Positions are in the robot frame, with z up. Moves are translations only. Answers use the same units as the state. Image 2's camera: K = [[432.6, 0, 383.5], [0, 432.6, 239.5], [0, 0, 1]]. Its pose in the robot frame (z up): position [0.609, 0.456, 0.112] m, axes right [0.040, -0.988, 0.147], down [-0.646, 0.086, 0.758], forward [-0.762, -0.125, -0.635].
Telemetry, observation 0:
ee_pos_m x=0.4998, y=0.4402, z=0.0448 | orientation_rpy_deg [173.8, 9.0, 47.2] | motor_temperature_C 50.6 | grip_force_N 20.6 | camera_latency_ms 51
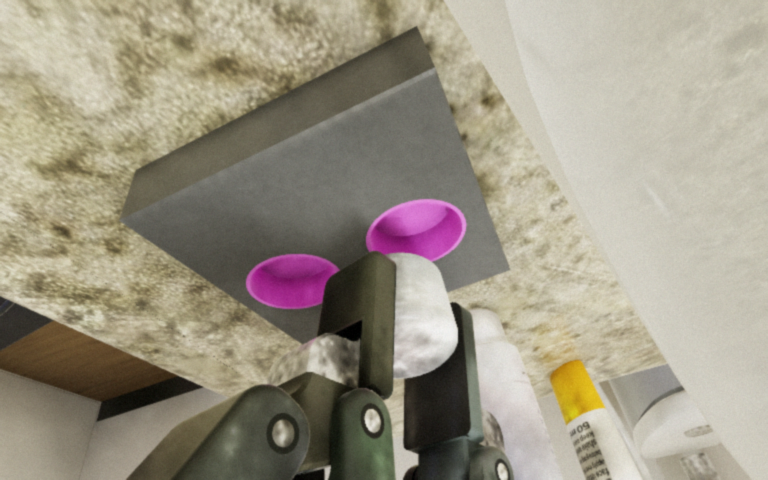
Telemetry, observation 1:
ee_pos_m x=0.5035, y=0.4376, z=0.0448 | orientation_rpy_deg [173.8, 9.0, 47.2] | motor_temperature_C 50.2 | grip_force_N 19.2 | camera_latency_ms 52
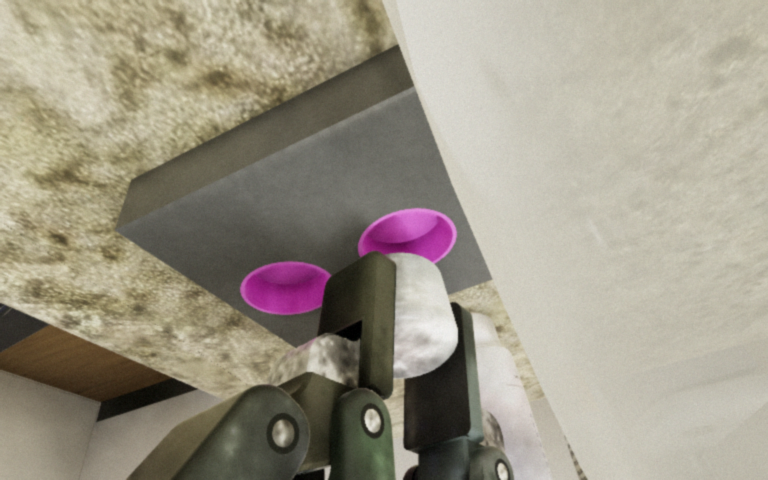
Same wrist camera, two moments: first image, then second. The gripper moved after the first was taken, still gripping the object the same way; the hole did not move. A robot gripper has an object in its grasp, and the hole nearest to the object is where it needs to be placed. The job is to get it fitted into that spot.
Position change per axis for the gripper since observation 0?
x=0.0037, y=-0.0026, z=0.0000

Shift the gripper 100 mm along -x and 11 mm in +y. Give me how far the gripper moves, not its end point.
x=-0.1000, y=0.0110, z=0.0000

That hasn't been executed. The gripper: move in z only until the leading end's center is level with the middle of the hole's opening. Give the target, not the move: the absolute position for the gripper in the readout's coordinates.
x=0.5035, y=0.4376, z=0.0248
